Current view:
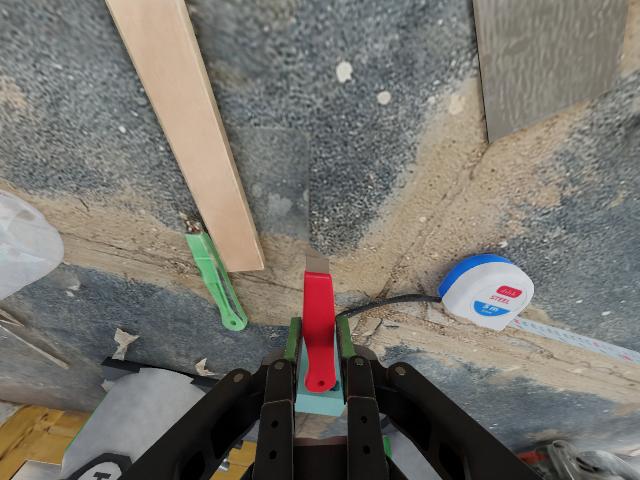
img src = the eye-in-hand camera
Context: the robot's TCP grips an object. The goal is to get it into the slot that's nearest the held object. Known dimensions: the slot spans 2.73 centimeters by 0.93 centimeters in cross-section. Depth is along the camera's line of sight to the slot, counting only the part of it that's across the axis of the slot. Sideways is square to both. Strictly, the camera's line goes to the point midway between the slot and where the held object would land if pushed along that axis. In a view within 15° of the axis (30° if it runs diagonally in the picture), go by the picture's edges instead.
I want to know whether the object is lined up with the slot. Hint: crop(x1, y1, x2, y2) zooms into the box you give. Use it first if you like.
crop(240, 310, 400, 470)
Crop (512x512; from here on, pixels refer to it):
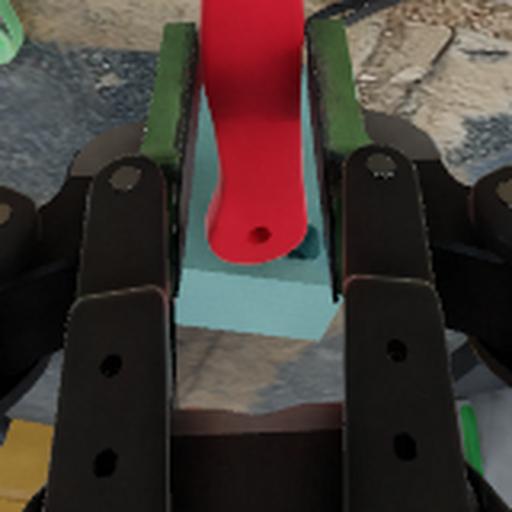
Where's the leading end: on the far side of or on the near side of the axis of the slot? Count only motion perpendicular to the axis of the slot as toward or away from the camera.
near side
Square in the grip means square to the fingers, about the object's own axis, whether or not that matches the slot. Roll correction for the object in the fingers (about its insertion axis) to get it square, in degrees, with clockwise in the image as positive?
6.9°
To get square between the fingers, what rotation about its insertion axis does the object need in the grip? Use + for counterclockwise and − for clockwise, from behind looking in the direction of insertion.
-6.9°
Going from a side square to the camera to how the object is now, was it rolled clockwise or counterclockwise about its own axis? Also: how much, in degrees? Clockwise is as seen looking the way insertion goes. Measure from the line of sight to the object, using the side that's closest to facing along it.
5.7° counterclockwise
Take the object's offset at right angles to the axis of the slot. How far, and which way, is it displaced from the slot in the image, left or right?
2.4 mm left
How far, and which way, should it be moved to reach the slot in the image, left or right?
2.4 mm right
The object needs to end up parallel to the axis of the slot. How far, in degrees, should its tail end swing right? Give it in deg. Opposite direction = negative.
+13.1
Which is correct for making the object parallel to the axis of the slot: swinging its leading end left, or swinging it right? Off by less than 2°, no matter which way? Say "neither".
left
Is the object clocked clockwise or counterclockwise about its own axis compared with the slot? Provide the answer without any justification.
counterclockwise
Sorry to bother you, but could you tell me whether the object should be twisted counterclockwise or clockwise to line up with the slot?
Clockwise
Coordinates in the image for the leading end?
[257, 250]
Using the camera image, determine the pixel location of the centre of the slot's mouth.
[272, 237]
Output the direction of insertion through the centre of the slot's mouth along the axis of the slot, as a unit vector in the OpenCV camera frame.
[-0.19, 0.84, 0.51]
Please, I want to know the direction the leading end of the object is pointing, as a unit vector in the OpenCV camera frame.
[0.02, 0.89, 0.46]
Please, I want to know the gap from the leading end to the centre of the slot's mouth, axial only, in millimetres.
13.1
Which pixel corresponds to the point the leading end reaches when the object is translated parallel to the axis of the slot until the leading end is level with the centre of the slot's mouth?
[248, 273]
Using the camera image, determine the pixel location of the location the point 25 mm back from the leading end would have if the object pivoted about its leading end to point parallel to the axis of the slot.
[277, 202]
